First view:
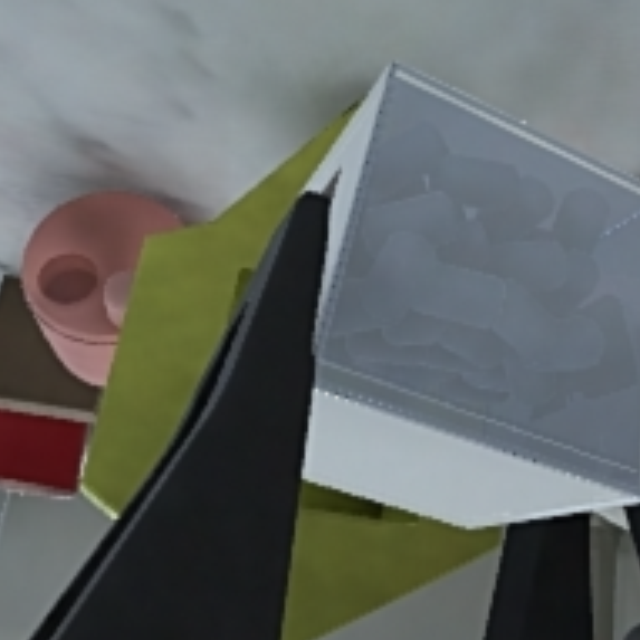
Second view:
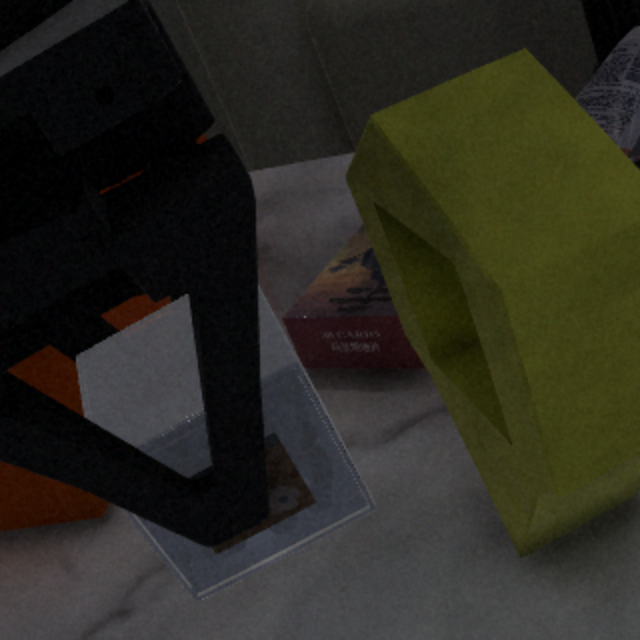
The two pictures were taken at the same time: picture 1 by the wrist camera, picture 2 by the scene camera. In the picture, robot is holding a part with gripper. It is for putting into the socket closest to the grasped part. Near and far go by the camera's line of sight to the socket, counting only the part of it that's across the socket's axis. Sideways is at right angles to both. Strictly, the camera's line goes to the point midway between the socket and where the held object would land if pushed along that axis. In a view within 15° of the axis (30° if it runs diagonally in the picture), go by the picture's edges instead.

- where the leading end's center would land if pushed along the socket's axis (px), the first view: (326, 395)
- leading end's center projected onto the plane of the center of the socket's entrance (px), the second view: (441, 318)
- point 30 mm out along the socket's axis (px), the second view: (317, 379)
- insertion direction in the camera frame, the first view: [-0.35, 0.29, 0.89]
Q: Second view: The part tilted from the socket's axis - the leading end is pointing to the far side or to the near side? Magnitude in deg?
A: near side, 4.9°
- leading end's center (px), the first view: (377, 364)
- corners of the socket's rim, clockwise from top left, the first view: (239, 266), (441, 315), (417, 525), (191, 490)
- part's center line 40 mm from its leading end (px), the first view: (505, 282)
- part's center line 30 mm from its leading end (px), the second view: (187, 448)
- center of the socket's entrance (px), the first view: (327, 395)
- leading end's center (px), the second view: (311, 382)
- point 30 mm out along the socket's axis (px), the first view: (376, 365)
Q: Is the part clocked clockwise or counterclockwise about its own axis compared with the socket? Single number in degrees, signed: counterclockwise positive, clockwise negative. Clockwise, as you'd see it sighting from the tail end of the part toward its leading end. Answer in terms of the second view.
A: -6.4
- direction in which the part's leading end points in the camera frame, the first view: [-0.41, 0.34, 0.85]
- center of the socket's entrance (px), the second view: (441, 318)
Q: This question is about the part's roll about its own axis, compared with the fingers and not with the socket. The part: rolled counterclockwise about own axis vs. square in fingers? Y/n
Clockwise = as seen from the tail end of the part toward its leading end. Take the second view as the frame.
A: no
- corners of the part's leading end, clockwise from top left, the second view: (245, 260), (320, 398), (378, 510), (298, 361)
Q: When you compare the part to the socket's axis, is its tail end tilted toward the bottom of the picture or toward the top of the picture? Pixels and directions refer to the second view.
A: down
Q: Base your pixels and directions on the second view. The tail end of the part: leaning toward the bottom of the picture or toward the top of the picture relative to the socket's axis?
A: down
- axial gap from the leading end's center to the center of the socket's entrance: 31.4 mm
